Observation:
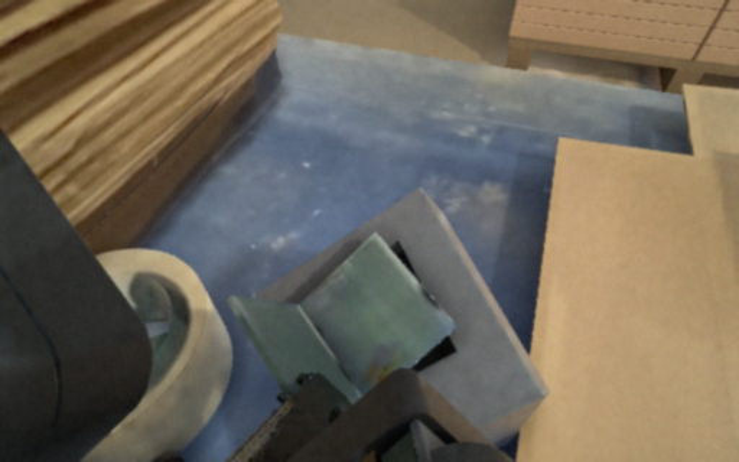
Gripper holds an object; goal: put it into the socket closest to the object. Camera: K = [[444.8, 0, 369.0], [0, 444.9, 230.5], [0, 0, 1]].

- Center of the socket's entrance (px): (375, 321)
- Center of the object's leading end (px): (371, 317)
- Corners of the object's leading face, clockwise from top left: (297, 308), (377, 233), (457, 326), (365, 407)
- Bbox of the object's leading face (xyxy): [297, 233, 457, 407]
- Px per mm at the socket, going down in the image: 2.7
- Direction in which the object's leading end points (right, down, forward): [0.35, 0.22, 0.91]
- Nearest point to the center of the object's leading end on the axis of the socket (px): (370, 320)
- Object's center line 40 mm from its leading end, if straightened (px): (314, 302)
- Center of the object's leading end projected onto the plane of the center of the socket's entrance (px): (376, 318)
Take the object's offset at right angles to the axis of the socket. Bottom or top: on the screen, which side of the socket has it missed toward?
top
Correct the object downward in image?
Yes
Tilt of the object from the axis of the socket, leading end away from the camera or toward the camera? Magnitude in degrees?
Away, 4.4 degrees
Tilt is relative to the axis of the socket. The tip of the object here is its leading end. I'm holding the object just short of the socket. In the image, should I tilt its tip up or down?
Down
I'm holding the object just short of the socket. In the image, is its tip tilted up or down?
Up
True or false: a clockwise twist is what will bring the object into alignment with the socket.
True
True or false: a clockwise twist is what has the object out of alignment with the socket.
False
